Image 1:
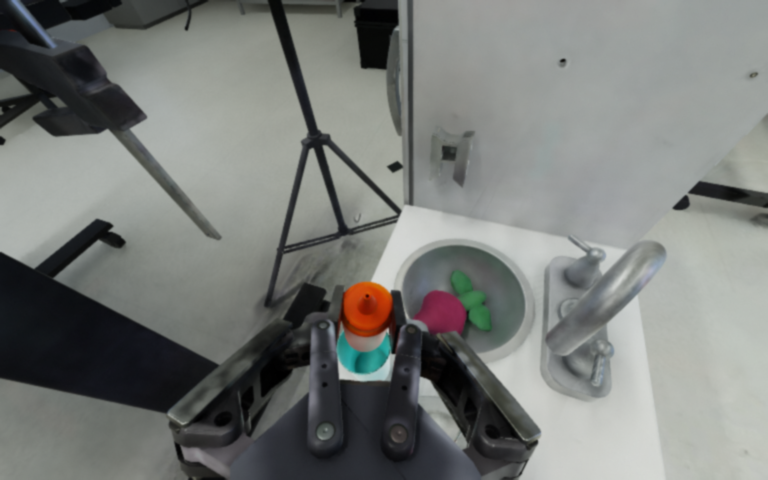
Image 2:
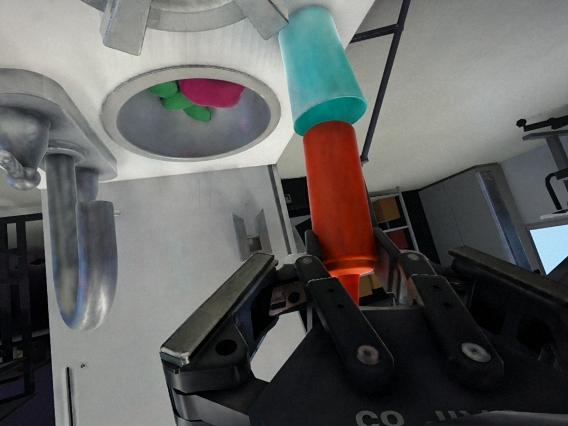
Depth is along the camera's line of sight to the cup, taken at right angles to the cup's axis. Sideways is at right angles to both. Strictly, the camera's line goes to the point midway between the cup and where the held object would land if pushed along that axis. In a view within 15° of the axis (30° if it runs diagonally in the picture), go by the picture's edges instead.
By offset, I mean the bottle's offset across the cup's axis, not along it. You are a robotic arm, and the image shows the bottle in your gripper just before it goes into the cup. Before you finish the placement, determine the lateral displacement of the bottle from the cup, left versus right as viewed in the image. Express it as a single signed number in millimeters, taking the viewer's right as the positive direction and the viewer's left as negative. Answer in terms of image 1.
+5 mm
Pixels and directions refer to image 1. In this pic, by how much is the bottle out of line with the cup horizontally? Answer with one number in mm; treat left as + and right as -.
-5 mm
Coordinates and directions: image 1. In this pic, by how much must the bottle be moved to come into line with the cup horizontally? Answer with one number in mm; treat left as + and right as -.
+5 mm
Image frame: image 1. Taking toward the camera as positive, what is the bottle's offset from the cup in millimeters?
-9 mm
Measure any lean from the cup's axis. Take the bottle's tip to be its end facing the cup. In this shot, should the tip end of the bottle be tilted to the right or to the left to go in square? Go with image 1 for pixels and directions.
It should be tilted to the right.
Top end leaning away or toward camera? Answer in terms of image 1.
toward
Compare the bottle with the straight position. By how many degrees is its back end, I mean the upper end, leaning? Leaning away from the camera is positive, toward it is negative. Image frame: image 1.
-14°
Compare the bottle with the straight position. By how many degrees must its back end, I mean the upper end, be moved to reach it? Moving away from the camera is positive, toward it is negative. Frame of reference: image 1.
+14°
